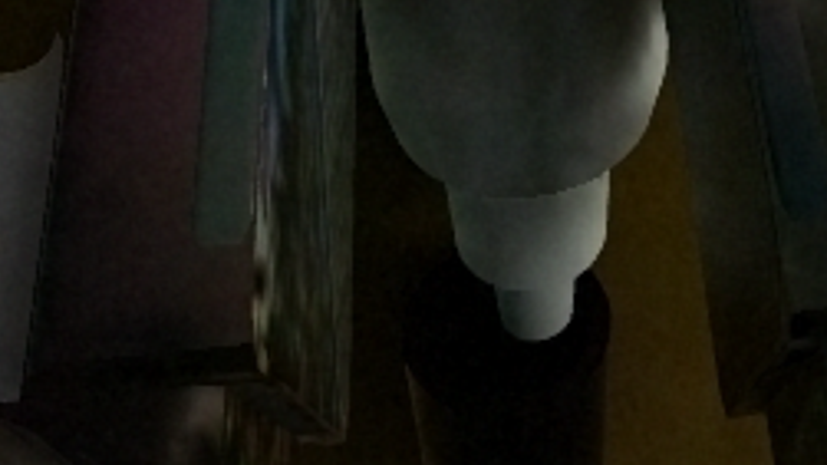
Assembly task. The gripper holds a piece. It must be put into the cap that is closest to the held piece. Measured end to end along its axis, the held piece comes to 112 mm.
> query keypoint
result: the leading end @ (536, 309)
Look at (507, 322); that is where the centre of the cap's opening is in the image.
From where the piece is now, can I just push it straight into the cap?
No. Shift the piece 2.0 mm left. Then push it straight in.
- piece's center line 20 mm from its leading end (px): (523, 100)
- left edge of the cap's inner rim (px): (420, 331)
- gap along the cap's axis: 0.9 mm
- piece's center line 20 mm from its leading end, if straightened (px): (526, 96)
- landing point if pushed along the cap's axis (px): (536, 317)
